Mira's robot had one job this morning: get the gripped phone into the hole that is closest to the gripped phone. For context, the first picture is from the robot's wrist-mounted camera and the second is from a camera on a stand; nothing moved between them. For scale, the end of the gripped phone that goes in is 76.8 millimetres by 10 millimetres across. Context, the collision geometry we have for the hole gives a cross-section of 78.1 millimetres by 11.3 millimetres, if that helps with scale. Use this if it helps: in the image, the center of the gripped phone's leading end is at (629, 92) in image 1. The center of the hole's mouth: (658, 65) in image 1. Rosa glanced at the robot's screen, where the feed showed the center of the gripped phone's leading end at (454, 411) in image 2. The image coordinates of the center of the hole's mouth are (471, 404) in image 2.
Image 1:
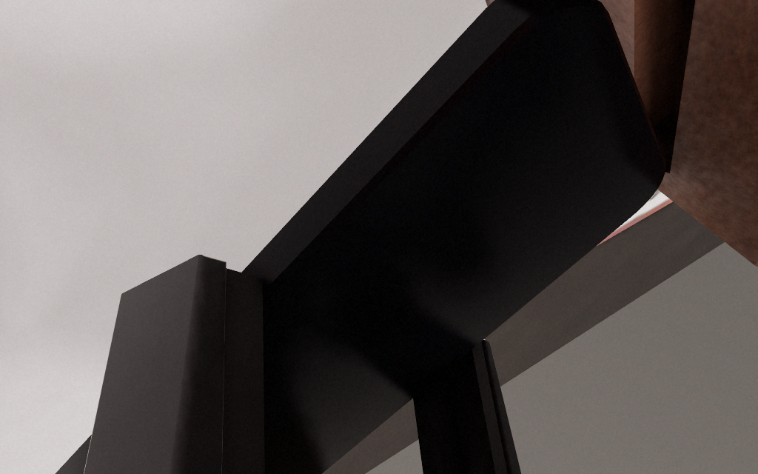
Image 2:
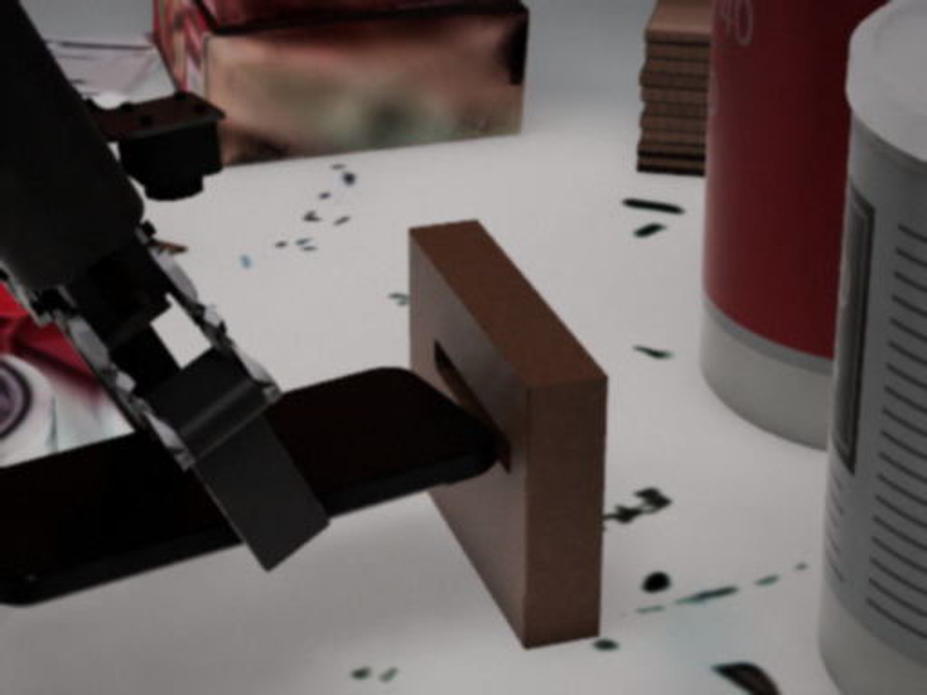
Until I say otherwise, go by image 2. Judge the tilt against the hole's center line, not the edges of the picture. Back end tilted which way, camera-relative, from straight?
Toward the camera.
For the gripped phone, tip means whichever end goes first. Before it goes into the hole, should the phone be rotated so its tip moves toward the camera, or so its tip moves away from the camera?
It should be rotated so its tip moves toward the camera.
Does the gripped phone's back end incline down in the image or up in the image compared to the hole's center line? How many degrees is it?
Down, 6°
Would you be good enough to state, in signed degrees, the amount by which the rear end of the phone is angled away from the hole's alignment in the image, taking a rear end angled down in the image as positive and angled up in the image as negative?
+6°
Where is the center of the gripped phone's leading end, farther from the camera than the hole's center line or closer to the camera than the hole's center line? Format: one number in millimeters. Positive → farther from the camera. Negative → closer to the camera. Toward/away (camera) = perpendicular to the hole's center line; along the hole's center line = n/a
-1.4
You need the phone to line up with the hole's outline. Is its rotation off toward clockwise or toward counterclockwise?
It's off toward counterclockwise.
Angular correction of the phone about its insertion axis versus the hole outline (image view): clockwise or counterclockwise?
clockwise
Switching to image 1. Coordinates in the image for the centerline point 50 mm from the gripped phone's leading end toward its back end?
(440, 265)
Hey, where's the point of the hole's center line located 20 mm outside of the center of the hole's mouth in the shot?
(572, 139)
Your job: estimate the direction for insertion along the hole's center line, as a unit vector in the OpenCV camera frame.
[0.74, -0.66, -0.13]
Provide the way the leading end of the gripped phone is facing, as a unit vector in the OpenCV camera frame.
[0.69, -0.67, -0.28]
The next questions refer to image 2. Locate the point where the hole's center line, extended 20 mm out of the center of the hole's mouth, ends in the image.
(410, 414)
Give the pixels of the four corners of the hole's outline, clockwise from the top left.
(434, 337), (511, 446), (511, 478), (434, 367)
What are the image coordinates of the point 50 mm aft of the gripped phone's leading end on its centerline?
(309, 452)
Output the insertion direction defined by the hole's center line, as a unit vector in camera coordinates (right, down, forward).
[0.95, -0.14, 0.28]
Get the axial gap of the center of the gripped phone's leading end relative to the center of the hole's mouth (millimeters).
6.1 mm
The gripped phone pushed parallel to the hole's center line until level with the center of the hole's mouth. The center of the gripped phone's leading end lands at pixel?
(473, 409)
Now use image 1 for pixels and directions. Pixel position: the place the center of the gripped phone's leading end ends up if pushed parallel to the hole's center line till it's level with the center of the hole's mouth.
(655, 70)
